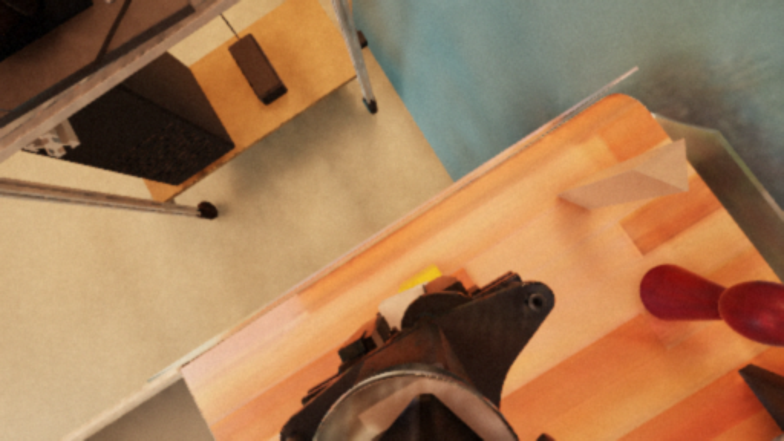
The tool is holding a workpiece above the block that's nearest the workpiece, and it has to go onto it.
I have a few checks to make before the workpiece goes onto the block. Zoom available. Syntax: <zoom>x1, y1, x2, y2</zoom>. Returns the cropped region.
<zoom>320, 210, 480, 370</zoom>
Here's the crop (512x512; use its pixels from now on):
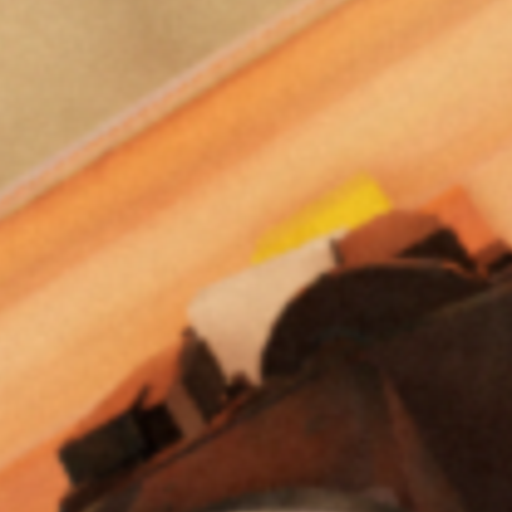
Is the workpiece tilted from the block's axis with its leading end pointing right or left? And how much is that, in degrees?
Unclear from this view: somewhere between 22.0 degrees left and 15.0 degrees right. I'd look again from closer, or from another side.
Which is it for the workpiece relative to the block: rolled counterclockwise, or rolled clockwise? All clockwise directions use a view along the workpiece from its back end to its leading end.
Clockwise
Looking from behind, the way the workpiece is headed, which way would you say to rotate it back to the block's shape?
Counterclockwise.
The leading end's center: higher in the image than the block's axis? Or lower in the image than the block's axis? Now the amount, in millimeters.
5.0 mm lower
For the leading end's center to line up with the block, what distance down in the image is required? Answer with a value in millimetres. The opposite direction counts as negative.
-5.0
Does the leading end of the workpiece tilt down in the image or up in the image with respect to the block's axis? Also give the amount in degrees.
Can't tell exactly from this view: probably between 30.0 degrees up and 7.0 degrees down. A closer look or another angle would help.
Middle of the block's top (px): (352, 284)
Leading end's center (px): (305, 334)
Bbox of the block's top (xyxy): [246, 179, 460, 391]
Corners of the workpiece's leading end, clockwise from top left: (197, 290), (345, 224), (417, 379), (265, 444)
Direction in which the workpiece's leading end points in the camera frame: [0.10, 0.08, 0.99]
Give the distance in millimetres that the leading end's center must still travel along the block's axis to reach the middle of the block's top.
Hard to tell when looking along the axis: roughly 3 to 23 mm. A side view would help.
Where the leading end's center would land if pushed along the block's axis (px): (305, 309)
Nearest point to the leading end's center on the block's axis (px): (358, 306)
